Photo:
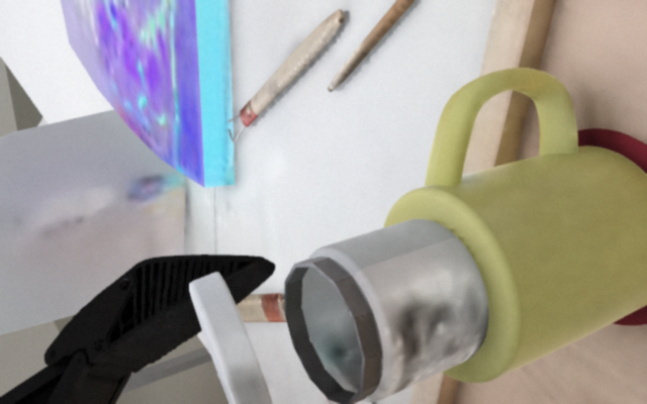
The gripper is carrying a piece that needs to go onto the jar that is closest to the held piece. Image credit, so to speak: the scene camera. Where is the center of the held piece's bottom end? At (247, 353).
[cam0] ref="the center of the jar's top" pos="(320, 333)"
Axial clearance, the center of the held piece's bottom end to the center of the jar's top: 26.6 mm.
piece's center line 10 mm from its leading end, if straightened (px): (220, 363)

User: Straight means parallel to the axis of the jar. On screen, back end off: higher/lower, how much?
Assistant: Lower, 2°

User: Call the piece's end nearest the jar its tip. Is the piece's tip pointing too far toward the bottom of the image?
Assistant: No

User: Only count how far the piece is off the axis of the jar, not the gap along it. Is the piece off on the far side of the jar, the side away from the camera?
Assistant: Yes
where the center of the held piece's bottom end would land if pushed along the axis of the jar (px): (313, 328)

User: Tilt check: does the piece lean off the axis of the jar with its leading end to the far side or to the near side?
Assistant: near side

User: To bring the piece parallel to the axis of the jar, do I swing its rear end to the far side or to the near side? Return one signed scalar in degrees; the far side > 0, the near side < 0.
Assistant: -16
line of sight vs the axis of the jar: 64°
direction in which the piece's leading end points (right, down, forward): [0.91, -0.33, 0.25]
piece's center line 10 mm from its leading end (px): (219, 364)

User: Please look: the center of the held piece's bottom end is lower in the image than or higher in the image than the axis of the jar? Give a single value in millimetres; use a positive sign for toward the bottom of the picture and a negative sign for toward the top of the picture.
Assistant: -2.7

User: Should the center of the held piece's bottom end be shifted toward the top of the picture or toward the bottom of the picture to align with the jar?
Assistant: down
